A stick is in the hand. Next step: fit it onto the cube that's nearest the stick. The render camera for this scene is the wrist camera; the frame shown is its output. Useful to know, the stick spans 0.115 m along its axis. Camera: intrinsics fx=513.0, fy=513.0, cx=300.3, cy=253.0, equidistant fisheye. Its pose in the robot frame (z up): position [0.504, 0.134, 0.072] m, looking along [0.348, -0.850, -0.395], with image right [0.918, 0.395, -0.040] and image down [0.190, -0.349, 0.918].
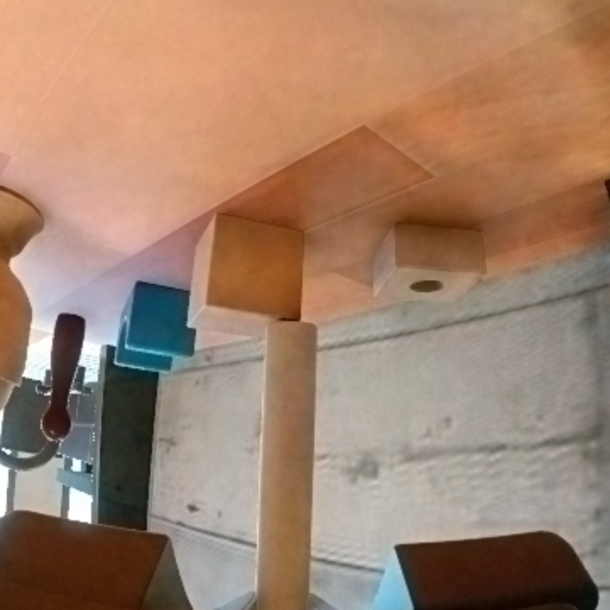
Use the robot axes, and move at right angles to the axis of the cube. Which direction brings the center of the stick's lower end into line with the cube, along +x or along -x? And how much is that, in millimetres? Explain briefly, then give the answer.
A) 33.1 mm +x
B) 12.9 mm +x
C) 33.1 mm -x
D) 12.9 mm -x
Move right ≈ -15.6 mm, along [0.95, 0.32, 0.00]
Move to the far side ≈ 6.1 mm, along [0.32, -0.95, 0.00]
x: -15.6 × 0.95 + 6.1 × 0.32 = -12.9 mm
=> D
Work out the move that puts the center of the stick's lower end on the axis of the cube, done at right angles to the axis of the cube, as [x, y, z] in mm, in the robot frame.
[-12.9, -10.7, 0.0]
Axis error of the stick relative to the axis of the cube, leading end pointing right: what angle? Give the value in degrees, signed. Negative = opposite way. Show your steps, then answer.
Leading end at (291, 325)
50 mm back along its center line: (287, 493)
If it were straight, that would be at (284, 494)
The difference has a component of 4.1 px right
At about 3.53 px/mm, that's 4.1 / 3.53 = 1.2 mm
Its back end leans asin(1.2 / 50) = 1° that way, so its leading end points left
=> -1
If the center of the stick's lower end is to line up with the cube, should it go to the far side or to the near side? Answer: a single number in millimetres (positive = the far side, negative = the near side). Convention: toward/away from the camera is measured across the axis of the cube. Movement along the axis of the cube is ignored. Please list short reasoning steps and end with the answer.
Leading end at (291, 325), cube at (240, 324)
Gap along the axis ≈ 0.9 mm
Pushed straight on, it lands at (291, 322)
Its miss has a component of 5.2 px to the near side
Scale that way ≈ 0.86 px/mm
Offset = 5.2 / 0.86 = 6.0 mm
=> +6.0
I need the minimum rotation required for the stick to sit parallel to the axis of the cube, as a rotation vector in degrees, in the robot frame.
[-3, -2, 0]
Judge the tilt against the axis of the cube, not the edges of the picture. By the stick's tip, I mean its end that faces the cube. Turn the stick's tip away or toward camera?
away
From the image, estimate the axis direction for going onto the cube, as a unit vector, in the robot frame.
[0.00, 0.00, -1.00]
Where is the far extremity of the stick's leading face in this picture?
(290, 330)
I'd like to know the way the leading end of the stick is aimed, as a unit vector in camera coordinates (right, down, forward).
[0.02, -0.94, 0.34]
